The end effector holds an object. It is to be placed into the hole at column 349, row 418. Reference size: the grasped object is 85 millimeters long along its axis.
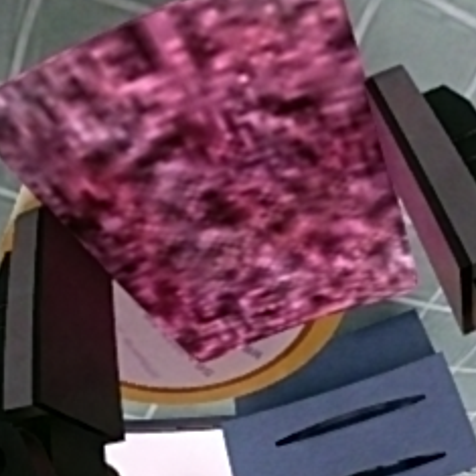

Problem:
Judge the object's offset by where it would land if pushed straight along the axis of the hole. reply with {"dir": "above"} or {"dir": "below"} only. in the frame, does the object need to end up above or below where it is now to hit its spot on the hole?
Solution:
{"dir": "below"}

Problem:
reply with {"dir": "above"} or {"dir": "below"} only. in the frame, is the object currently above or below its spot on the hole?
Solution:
{"dir": "above"}

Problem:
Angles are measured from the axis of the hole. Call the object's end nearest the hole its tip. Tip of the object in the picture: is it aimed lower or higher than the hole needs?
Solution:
lower

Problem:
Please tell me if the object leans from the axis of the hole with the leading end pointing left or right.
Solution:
right

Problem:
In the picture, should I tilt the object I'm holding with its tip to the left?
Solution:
Yes

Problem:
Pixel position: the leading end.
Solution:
(307, 325)

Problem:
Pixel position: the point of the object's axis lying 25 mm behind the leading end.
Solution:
(273, 271)

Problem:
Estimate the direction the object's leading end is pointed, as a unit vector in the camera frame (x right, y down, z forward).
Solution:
[0.32, 0.70, 0.64]

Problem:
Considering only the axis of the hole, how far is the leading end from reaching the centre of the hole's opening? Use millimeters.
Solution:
Hard to tell when looking along the axis: probably 65 to 87 mm. A look from the side would help.

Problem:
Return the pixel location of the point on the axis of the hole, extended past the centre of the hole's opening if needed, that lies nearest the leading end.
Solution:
(304, 370)

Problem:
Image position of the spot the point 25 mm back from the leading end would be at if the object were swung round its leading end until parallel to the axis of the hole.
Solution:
(282, 287)

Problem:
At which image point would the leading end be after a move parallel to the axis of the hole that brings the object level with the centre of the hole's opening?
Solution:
(350, 390)

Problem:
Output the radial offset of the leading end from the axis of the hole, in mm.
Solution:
11
